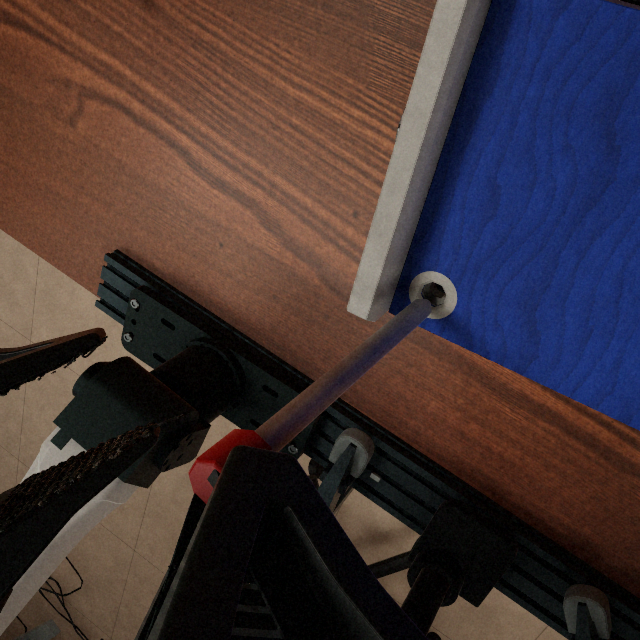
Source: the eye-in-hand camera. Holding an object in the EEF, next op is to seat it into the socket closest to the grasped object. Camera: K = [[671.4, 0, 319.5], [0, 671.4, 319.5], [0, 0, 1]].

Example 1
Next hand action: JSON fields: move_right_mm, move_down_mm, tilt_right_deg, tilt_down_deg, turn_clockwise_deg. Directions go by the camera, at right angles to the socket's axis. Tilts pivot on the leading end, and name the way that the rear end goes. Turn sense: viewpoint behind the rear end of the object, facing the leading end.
{"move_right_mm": 1.0, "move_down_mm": -2.4, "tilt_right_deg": 2, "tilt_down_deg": 1, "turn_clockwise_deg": 0}
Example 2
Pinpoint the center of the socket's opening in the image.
(432, 295)
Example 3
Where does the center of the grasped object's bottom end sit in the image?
(426, 303)
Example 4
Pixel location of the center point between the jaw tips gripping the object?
(250, 470)
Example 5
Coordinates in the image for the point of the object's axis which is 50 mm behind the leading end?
(364, 357)
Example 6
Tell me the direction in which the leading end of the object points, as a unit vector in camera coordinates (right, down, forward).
[0.50, -0.34, 0.80]
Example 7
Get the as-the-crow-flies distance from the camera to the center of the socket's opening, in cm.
24.2 cm
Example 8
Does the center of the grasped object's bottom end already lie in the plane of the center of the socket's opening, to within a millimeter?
no
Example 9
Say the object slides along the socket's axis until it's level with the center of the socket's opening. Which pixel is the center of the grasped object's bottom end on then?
(429, 301)
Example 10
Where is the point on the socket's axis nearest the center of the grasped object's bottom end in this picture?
(429, 298)
